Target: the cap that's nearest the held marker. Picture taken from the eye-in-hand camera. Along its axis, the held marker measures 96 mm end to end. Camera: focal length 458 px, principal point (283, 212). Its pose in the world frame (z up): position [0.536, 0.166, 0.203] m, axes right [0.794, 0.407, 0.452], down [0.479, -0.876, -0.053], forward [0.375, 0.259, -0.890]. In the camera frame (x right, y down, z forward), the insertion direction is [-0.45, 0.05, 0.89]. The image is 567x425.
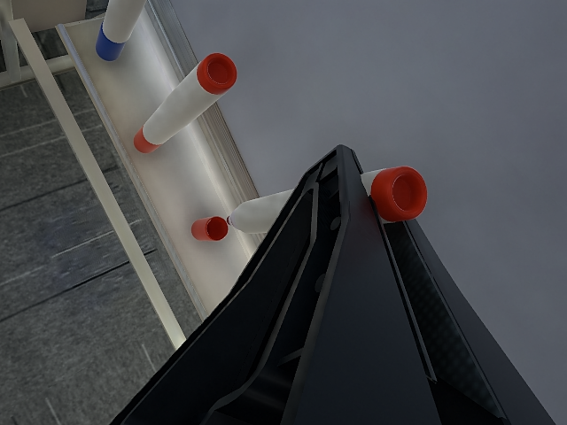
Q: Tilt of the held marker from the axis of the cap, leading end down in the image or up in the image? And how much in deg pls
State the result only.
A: 1° down
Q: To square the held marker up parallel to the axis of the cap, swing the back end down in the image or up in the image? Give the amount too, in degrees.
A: 1° down
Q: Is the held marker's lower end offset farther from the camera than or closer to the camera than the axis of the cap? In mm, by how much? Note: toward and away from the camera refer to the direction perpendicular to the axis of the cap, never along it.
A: 5.5 mm closer
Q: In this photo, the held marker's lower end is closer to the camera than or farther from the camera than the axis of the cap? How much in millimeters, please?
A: 5.5 mm closer
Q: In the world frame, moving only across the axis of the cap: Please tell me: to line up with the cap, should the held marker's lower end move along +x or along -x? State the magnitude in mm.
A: 6.1 mm +x
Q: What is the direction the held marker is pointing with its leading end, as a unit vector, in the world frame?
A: [0.01, -0.01, -1.00]
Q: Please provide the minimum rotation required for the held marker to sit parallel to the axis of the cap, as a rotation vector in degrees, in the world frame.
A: [1, 1, 0]
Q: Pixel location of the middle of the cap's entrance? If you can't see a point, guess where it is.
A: (216, 228)
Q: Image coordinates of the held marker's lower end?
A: (228, 220)
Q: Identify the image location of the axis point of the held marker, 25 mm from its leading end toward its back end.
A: (255, 216)
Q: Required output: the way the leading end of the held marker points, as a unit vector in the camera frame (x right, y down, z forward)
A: [-0.45, 0.07, 0.89]
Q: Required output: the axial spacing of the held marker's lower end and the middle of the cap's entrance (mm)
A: 30.3
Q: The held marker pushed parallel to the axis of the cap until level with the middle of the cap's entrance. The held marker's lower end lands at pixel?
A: (204, 223)
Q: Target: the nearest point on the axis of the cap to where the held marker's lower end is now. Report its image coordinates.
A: (243, 226)
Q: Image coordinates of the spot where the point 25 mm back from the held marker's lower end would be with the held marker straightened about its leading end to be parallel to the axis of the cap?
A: (255, 217)
